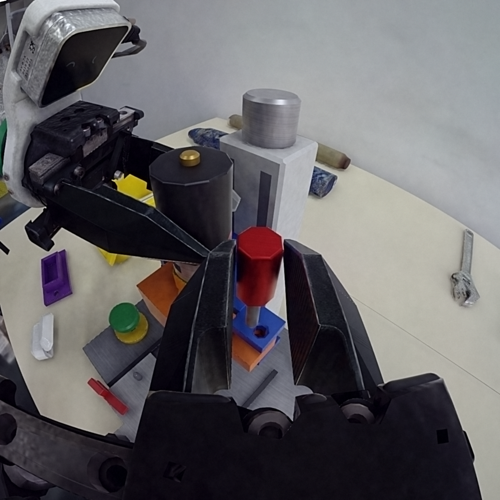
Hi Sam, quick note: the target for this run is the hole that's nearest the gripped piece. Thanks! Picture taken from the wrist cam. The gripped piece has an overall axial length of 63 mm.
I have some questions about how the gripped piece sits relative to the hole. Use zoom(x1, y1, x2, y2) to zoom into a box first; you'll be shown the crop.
zoom(200, 260, 300, 360)
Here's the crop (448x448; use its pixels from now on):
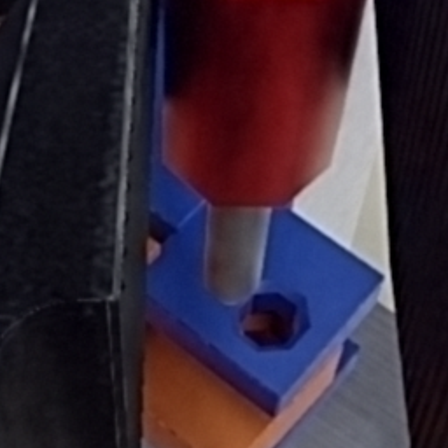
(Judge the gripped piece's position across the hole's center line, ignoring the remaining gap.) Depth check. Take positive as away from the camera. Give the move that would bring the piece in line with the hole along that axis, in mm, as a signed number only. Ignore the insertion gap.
+3
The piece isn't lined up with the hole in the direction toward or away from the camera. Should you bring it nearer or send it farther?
Farther
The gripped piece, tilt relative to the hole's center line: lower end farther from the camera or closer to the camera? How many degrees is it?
Farther, 1°
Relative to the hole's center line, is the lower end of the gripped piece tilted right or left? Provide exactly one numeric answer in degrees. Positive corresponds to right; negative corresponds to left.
0
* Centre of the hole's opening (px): [269, 315]
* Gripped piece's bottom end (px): [229, 295]
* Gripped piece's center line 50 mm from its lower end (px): [258, 26]
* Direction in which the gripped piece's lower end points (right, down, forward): [-0.04, 0.67, 0.74]
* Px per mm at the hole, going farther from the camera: 7.2
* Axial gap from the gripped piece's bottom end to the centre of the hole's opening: 10 mm
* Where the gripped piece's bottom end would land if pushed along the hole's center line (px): [225, 330]
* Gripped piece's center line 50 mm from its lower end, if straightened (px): [256, 20]
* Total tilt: 1°
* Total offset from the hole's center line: 6 mm
